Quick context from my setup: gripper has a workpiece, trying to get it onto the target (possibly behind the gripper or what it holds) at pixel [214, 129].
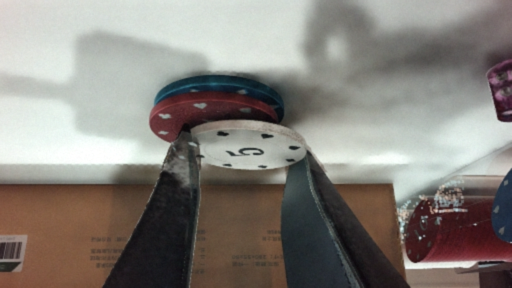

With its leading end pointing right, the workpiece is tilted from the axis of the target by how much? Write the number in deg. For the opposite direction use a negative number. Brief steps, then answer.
Leading end at (245, 143)
10 mm back along its center line: (243, 173)
If it were straight, that would be at (245, 173)
The difference has a component of 1.8 px left
At about 3.22 px/mm, that's 1.8 / 3.22 = 0.6 mm
Its back end leans asin(0.6 / 10) = 3° that way, so its leading end points right
Answer: +3
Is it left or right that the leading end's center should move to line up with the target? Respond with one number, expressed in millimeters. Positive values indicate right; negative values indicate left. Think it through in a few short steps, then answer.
Leading end at (245, 143), target at (214, 129)
Gap along the axis ≈ 2.0 mm
Pushed straight on, it lands at (245, 137)
Its miss has a component of 30.8 px right
Scale that way ≈ 3.2 px/mm
Offset = 30.8 / 3.2 = 9.6 mm
Answer: -9.6
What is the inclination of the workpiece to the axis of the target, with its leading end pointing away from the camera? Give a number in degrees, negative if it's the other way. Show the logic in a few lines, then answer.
If it were straight, the workpiece would be seen about 69° from end-on
It's seen about 70° from end-on
Its back end leans 70 - 69 = 1° away from the camera, so its leading end points towards the camera
Answer: -1
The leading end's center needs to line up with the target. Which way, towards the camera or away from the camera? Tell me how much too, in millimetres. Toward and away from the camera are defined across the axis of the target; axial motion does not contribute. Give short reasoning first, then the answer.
Leading end at (245, 143), target at (214, 129)
Gap along the axis ≈ 2.0 mm
Pushed straight on, it lands at (245, 137)
Its miss has a component of 7.6 px away from the camera
Scale that way ≈ 1.21 px/mm
Offset = 7.6 / 1.21 = 6.3 mm
Answer: towards, 6.3 mm
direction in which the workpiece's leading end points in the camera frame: [0.04, -0.94, 0.34]
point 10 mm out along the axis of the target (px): (213, 160)
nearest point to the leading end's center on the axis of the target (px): (214, 136)
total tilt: 3°
